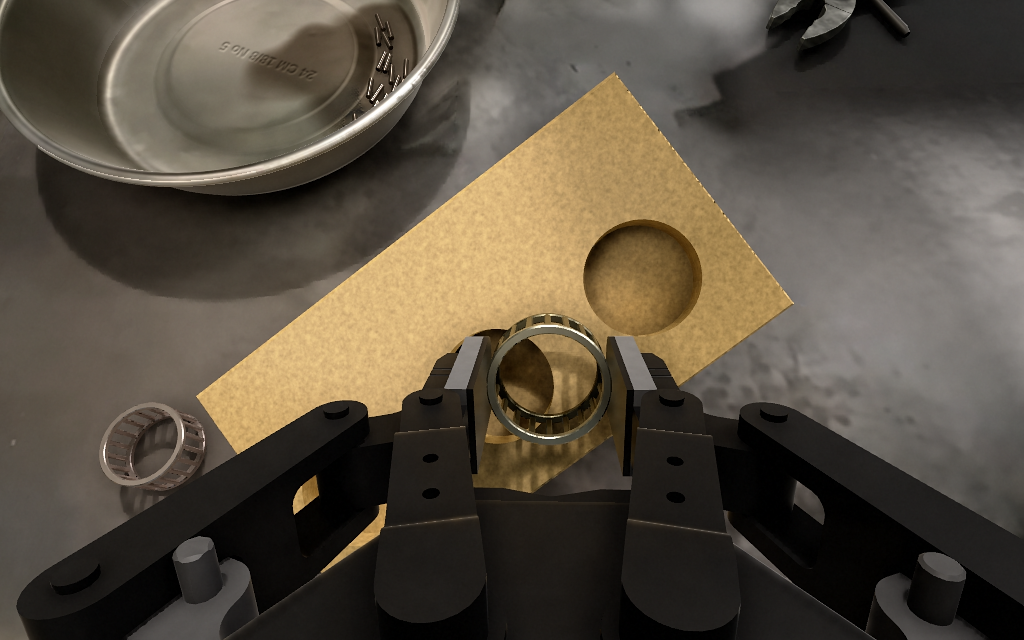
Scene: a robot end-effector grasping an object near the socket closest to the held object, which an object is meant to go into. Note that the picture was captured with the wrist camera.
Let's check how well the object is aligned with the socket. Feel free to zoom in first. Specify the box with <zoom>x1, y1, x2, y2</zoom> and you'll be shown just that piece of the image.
<zoom>360, 240, 730, 610</zoom>
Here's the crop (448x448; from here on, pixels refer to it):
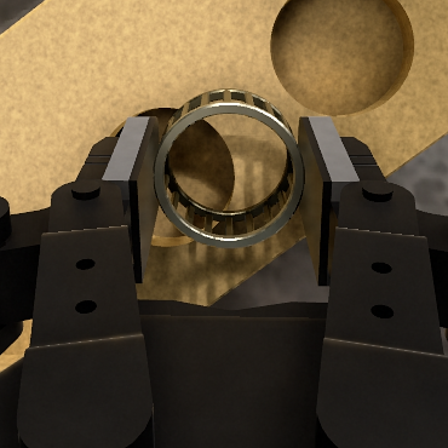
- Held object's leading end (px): [227, 155]
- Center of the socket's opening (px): [165, 177]
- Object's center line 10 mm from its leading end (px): [228, 167]
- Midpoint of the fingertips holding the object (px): [228, 165]
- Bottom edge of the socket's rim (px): [165, 246]
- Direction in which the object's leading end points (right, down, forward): [0.06, -0.19, 0.98]

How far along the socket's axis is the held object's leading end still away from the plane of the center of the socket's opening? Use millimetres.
Unclear when looking along the axis: roughly 0 to 14 mm. A look from the side would settle it.
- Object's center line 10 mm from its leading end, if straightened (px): [227, 159]
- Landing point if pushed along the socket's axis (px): [227, 153]
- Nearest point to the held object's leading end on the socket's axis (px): [163, 179]

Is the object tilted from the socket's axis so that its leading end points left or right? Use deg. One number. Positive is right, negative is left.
-1

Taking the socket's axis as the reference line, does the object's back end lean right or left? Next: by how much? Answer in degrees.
1° right

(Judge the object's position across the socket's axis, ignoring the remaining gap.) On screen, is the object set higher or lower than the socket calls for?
higher

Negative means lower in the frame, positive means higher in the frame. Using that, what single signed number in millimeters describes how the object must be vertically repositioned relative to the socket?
-6 mm

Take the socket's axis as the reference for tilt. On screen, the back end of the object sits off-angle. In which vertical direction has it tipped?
Down

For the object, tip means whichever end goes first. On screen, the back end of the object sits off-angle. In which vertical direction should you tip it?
Up
